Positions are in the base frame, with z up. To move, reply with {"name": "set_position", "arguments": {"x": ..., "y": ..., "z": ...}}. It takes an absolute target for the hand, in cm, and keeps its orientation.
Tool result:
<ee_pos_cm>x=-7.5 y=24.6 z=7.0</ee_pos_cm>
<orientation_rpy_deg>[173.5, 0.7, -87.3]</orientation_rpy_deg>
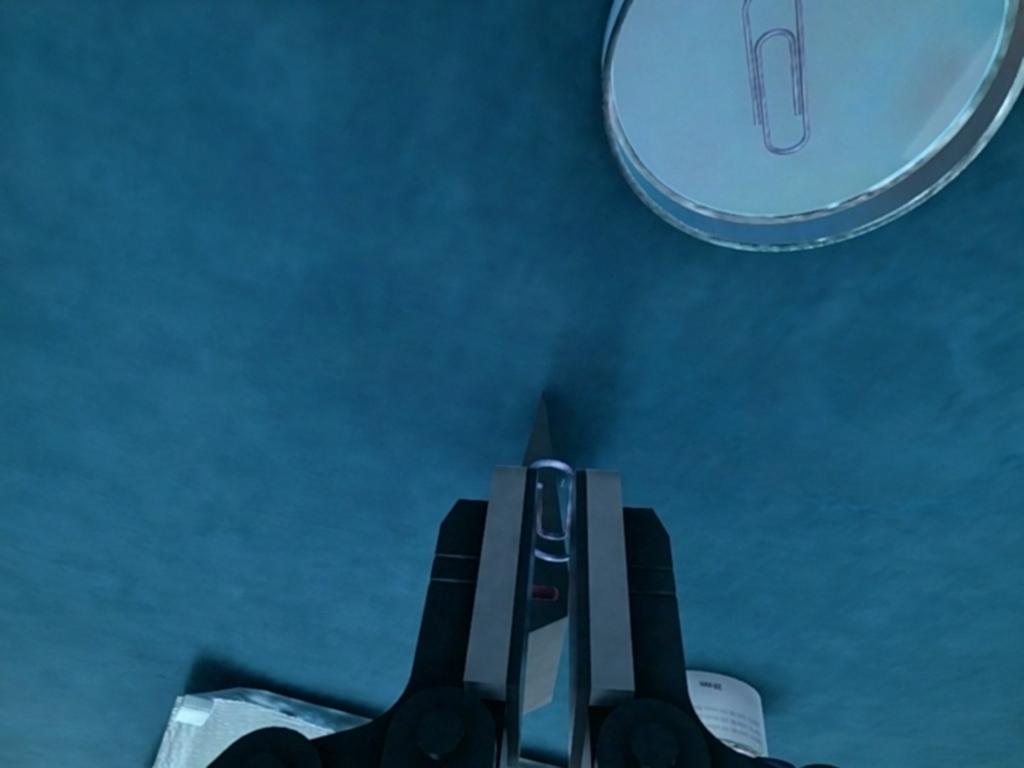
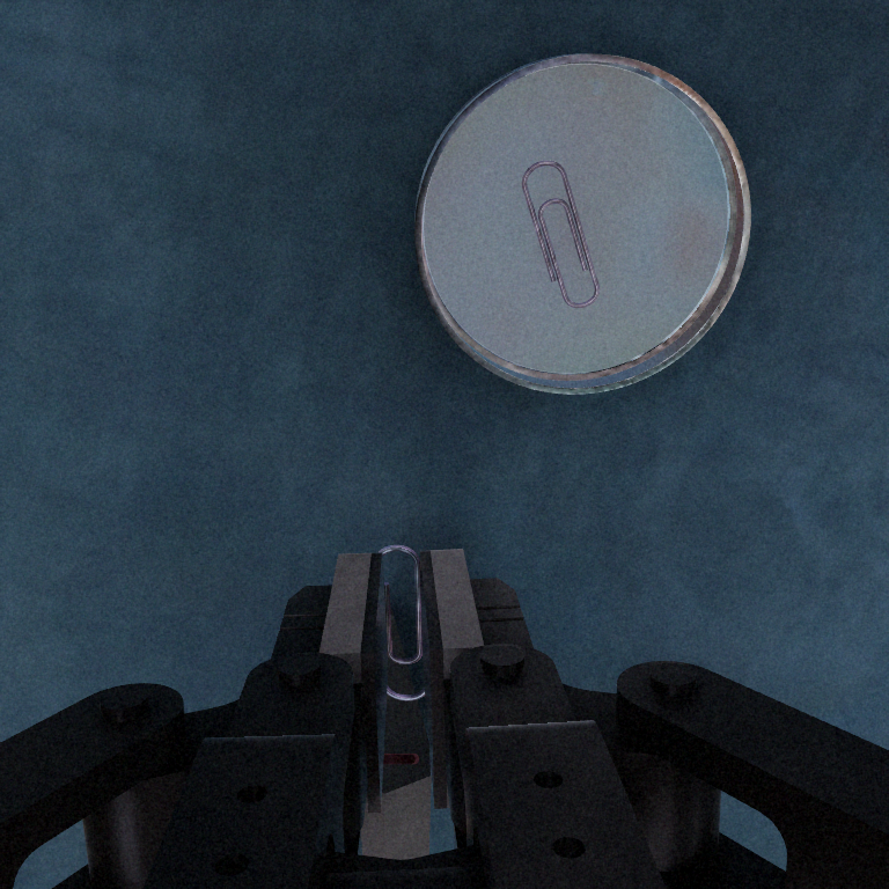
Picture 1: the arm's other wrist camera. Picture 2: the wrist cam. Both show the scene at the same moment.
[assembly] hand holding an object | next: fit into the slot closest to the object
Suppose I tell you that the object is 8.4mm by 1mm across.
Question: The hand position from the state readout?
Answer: x=-7.5 y=24.6 z=7.0
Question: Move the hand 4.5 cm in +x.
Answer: {"name": "set_position", "arguments": {"x": -3.0, "y": 24.6, "z": 7.0}}
